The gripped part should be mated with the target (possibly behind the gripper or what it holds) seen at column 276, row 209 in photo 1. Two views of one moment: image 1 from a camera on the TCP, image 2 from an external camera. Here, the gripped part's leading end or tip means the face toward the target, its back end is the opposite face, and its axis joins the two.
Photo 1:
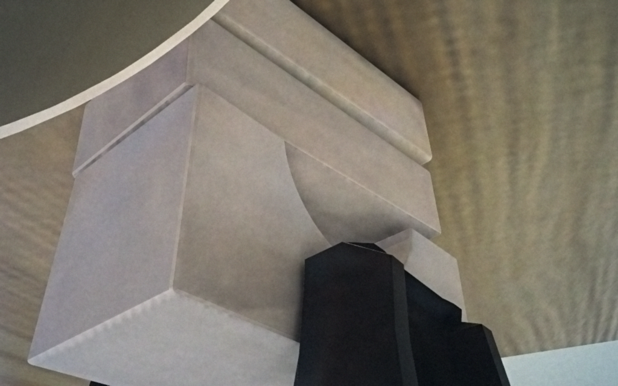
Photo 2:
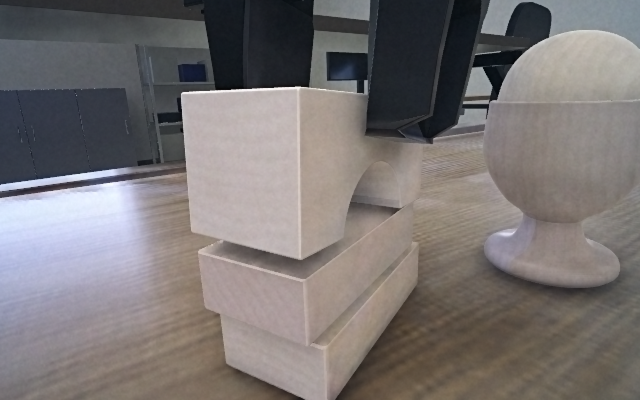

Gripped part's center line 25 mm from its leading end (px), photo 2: (326, 114)
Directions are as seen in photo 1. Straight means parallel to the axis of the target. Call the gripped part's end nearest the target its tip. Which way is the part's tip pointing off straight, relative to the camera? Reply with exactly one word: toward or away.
away
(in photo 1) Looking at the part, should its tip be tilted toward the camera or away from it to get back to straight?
toward
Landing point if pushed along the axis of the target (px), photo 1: (285, 208)
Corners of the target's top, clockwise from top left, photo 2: (194, 250), (332, 189), (415, 199), (304, 280)
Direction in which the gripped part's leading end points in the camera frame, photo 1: [-0.01, -0.81, 0.58]
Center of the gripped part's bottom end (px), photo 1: (286, 221)
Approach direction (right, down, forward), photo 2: [0.03, 0.96, 0.27]
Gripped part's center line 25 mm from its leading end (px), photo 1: (284, 366)
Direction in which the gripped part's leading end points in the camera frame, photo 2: [0.00, 0.98, 0.22]
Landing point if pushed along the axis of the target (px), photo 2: (325, 222)
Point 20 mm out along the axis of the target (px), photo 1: (279, 321)
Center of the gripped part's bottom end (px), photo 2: (325, 213)
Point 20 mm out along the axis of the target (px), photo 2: (320, 144)
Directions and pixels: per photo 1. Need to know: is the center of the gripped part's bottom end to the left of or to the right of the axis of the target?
Right
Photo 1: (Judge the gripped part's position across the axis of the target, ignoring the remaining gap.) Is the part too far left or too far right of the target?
right
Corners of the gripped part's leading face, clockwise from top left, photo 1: (74, 175), (199, 79), (457, 258), (337, 304)
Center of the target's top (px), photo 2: (323, 220)
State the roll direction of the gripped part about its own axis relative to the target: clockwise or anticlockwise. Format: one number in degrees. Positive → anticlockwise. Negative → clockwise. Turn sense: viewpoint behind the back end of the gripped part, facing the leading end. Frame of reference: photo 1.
-1
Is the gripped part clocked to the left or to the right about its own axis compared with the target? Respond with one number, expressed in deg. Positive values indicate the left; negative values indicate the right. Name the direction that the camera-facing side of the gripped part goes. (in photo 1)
-1
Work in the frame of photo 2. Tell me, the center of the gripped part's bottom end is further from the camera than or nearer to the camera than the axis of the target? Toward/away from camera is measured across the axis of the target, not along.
Nearer
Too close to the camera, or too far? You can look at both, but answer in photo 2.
Too close.
